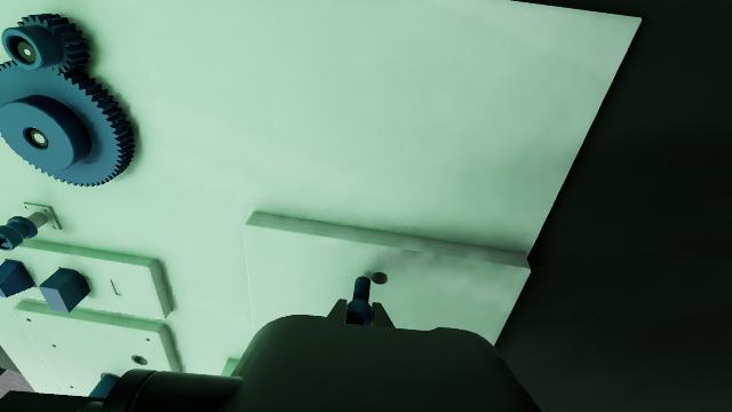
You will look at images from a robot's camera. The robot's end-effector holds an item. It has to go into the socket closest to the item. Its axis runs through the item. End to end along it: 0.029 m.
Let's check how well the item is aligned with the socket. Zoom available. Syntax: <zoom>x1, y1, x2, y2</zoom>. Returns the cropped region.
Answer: <zoom>300, 220, 420, 340</zoom>
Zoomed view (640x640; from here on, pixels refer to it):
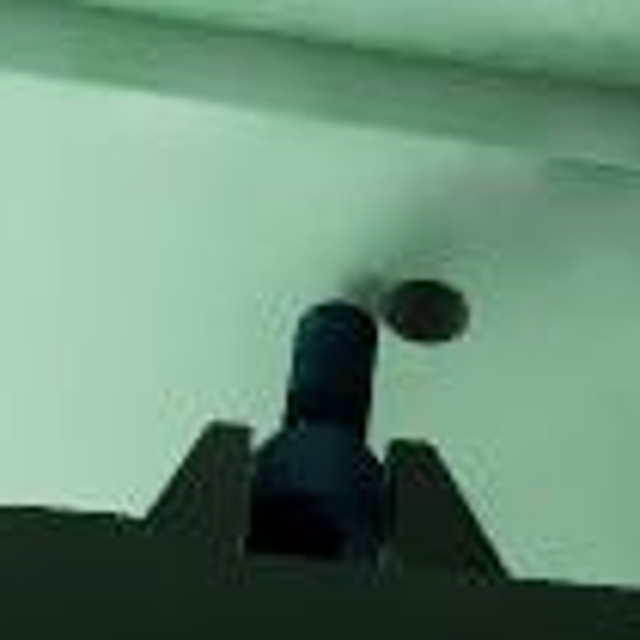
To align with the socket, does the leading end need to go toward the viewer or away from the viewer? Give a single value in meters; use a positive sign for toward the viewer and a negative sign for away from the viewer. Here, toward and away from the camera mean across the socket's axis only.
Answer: -0.0001
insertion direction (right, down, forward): [0.11, -0.54, 0.83]
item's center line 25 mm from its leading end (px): [309, 516]
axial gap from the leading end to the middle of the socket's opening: 0.0040 m
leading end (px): [337, 328]
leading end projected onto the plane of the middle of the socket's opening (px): [341, 300]
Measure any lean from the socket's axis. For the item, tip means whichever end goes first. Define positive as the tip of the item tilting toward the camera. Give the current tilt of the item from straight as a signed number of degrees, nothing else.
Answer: -3.9
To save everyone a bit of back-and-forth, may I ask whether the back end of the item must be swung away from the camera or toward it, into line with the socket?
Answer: Away
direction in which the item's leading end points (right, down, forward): [0.09, -0.48, 0.87]
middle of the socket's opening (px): [426, 313]
